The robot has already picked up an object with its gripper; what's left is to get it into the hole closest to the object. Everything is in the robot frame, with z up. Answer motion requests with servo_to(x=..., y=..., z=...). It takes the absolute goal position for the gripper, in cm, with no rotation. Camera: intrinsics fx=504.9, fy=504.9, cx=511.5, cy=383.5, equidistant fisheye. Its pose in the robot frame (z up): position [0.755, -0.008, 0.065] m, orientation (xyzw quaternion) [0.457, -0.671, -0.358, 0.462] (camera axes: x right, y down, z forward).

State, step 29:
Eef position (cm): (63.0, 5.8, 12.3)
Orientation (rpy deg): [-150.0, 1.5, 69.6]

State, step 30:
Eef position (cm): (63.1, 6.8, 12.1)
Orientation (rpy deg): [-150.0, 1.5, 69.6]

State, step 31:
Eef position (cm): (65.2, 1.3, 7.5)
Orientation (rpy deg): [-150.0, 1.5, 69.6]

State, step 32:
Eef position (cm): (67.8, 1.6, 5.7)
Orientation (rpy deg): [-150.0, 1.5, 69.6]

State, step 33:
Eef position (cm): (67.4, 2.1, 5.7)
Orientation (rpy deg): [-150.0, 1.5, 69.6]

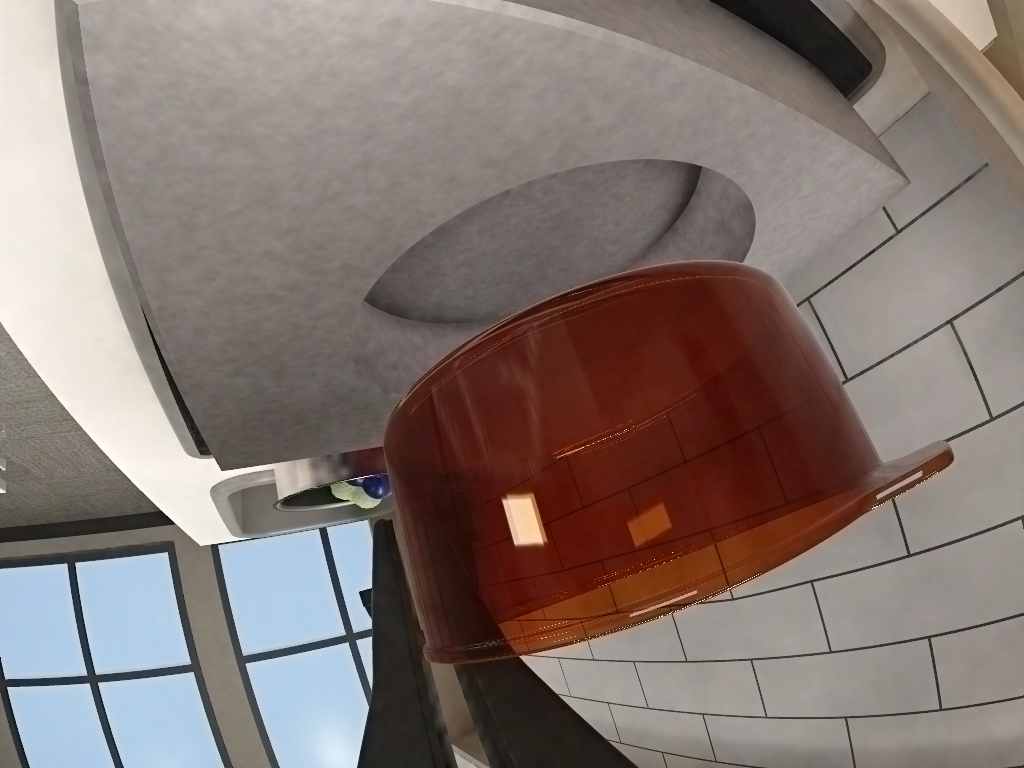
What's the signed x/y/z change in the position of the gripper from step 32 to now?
(-0.4, 0.5, 0.0)
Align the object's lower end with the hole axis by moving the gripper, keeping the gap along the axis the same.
servo_to(x=67.4, y=2.1, z=5.7)
